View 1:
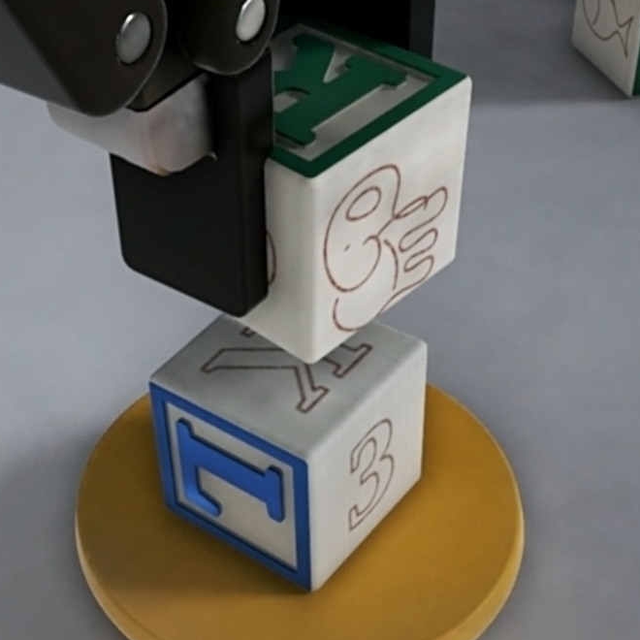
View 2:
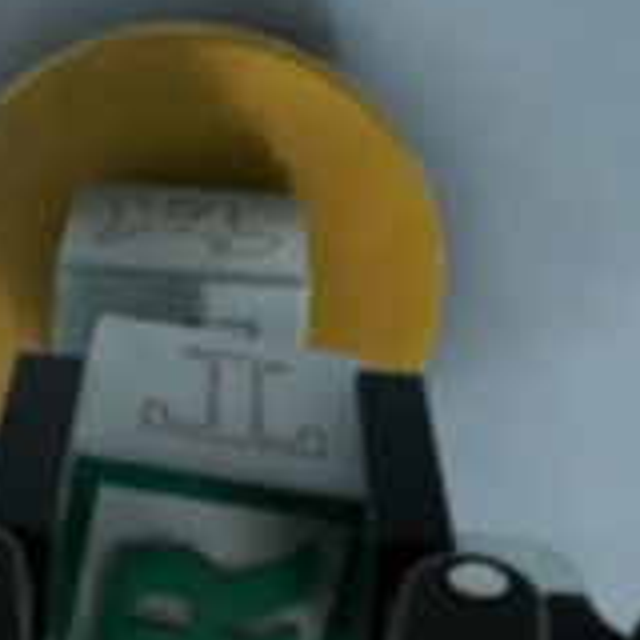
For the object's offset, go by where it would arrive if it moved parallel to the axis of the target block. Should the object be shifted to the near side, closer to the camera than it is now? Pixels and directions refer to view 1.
Yes
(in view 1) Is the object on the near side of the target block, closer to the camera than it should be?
No
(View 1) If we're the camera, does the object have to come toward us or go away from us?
toward us
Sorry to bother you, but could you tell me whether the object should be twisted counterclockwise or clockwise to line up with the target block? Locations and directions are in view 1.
Counterclockwise
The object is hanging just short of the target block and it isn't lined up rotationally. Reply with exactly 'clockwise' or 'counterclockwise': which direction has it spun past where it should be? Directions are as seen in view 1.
clockwise
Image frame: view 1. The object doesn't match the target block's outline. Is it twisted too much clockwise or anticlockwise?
clockwise
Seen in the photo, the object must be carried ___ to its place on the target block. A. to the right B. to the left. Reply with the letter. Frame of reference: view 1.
B
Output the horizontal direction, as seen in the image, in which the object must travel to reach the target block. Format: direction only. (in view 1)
left
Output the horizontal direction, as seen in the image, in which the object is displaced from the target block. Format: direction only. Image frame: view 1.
right
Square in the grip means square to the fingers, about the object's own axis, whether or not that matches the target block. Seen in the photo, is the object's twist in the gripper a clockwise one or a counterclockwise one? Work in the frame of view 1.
It's a clockwise twist.
